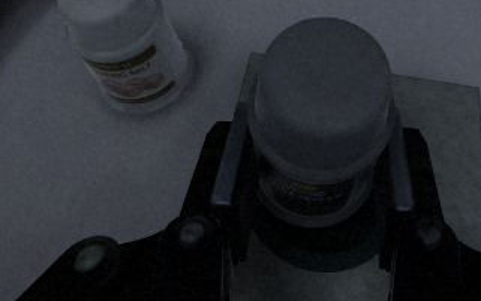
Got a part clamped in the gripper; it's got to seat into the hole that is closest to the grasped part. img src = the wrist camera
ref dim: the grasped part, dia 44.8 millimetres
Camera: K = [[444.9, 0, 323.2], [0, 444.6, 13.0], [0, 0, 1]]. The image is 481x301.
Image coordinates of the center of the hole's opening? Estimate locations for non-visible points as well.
(325, 175)
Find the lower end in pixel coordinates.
(313, 157)
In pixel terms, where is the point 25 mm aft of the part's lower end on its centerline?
(317, 133)
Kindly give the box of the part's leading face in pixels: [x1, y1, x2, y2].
[248, 97, 377, 227]
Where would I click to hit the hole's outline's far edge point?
(336, 111)
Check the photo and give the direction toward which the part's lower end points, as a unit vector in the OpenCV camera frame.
[-0.06, 0.55, 0.83]
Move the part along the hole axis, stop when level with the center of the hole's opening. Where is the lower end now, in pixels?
(312, 161)
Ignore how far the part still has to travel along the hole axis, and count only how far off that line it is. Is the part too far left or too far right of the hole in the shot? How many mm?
Left, 5.2 mm
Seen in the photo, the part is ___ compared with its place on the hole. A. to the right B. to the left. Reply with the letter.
B
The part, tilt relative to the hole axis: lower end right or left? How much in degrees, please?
0°
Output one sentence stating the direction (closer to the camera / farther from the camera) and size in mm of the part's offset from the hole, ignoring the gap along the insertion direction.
The part is 3.8 mm farther from the camera.
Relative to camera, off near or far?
Far
